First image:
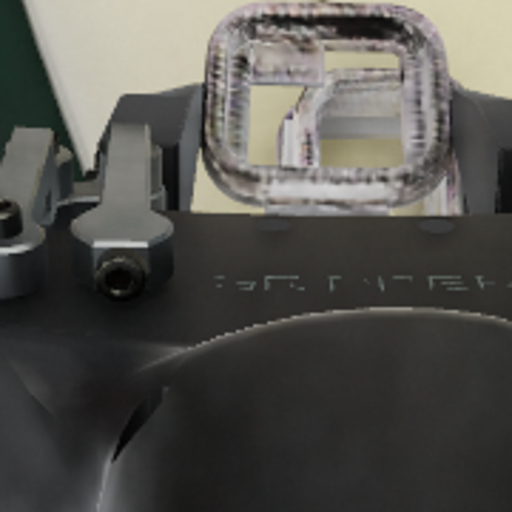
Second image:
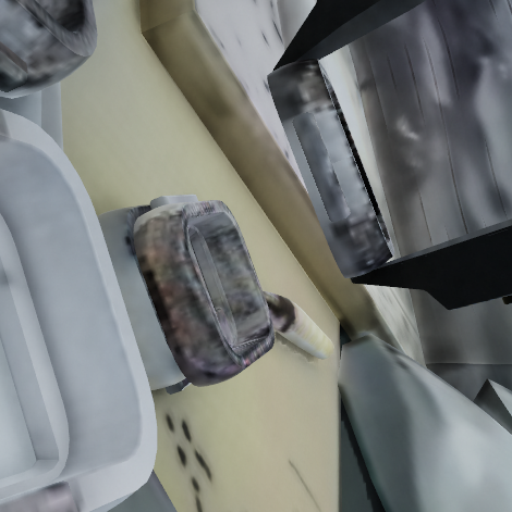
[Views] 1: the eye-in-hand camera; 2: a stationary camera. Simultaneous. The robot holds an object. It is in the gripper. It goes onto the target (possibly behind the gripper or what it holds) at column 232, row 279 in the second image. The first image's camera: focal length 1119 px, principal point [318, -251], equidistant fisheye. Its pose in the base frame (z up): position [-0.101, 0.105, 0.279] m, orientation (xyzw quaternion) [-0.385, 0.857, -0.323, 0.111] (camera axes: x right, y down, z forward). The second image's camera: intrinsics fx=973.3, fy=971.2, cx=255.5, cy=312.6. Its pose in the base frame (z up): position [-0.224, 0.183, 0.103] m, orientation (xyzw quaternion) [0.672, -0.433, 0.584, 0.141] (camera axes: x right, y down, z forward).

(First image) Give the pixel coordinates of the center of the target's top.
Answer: [388, 161]
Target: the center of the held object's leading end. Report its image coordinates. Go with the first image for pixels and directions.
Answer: [325, 114]
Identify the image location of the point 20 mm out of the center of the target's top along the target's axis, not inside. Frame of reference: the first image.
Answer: [399, 131]
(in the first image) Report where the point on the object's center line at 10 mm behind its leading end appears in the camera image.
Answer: [327, 92]
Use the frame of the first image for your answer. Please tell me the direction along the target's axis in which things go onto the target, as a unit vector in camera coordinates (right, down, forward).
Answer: [-0.06, 0.64, 0.77]
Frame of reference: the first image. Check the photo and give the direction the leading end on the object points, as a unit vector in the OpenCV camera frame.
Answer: [-0.04, 0.71, 0.70]
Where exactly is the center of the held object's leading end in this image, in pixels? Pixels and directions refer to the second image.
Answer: [311, 178]
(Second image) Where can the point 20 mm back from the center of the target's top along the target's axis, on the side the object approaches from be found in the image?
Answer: [308, 252]
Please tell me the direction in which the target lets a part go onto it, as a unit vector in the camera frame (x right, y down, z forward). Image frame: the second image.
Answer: [-0.91, 0.32, 0.28]
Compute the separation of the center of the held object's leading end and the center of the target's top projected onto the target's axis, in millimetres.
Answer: 27 mm
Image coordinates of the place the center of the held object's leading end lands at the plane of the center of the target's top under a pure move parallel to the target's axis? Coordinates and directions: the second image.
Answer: [210, 217]
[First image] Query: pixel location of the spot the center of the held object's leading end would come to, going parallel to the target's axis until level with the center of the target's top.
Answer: [318, 156]
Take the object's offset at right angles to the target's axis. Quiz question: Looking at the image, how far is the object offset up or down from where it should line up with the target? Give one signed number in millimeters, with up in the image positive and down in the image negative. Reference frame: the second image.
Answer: +16 mm
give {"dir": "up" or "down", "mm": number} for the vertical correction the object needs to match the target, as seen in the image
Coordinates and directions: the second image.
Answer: {"dir": "down", "mm": 16}
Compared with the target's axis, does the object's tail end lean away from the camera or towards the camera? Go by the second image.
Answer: Away
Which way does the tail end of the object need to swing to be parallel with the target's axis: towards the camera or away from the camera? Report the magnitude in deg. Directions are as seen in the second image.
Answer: Towards, 5 deg
